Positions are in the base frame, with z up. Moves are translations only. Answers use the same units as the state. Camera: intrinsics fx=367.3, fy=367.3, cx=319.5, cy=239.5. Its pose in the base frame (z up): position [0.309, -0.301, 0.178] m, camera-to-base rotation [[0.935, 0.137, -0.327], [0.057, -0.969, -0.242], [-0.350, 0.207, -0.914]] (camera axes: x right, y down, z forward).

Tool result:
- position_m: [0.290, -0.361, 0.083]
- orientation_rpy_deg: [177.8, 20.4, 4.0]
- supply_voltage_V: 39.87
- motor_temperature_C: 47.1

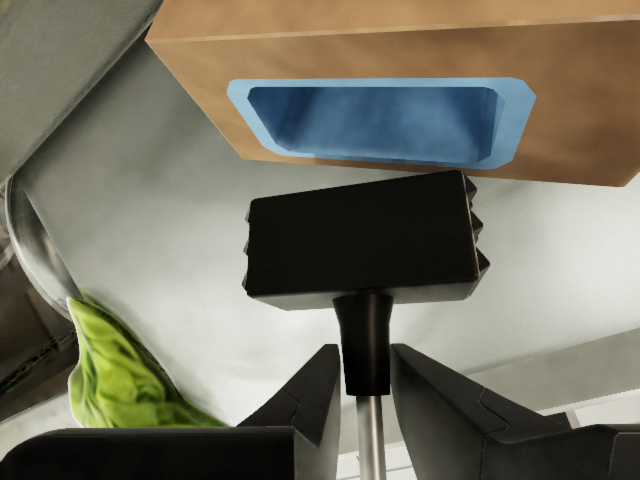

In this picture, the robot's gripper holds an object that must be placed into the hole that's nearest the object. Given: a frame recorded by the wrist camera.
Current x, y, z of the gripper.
[0.290, -0.361, 0.083]
